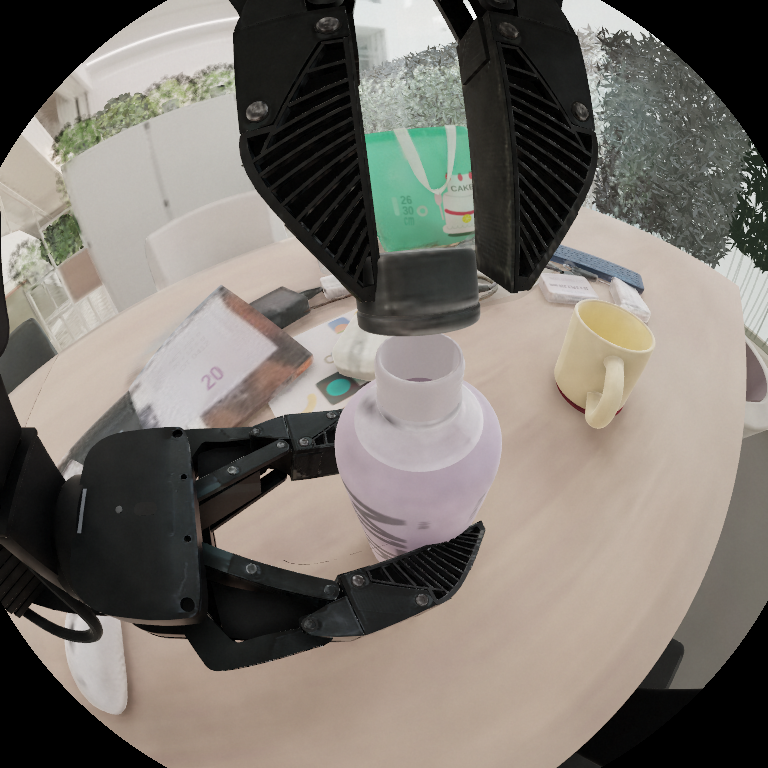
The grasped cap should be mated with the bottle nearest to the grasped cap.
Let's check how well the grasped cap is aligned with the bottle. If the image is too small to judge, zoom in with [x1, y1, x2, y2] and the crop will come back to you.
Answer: [300, 220, 530, 450]
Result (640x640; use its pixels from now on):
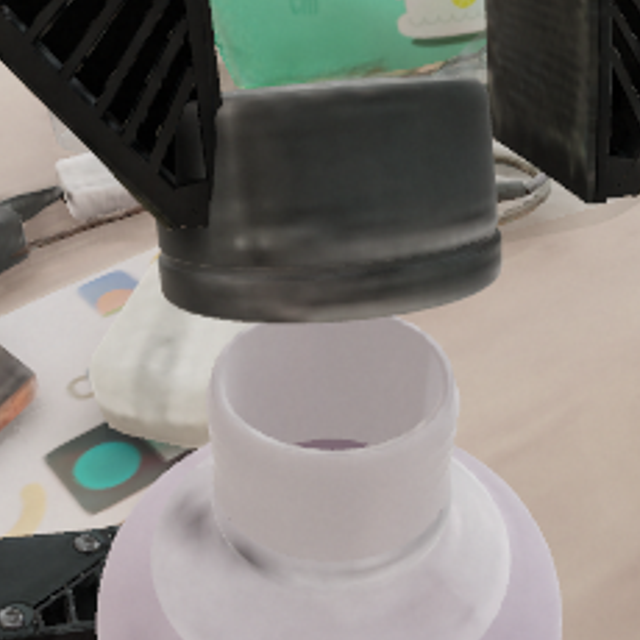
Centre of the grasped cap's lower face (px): (331, 274)
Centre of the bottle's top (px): (332, 373)
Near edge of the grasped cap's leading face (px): (326, 326)
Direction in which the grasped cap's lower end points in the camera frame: [0.11, 0.89, 0.43]
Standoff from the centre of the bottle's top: 11.0 mm
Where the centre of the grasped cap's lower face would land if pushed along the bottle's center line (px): (331, 369)
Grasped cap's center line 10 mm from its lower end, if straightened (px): (330, 175)

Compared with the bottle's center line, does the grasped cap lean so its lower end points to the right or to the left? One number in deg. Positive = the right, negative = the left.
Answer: 4

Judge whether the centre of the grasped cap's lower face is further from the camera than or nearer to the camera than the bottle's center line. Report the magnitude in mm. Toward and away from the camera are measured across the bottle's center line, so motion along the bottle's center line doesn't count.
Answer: 0.6 mm further

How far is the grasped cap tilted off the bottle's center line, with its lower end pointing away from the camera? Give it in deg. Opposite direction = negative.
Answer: -19
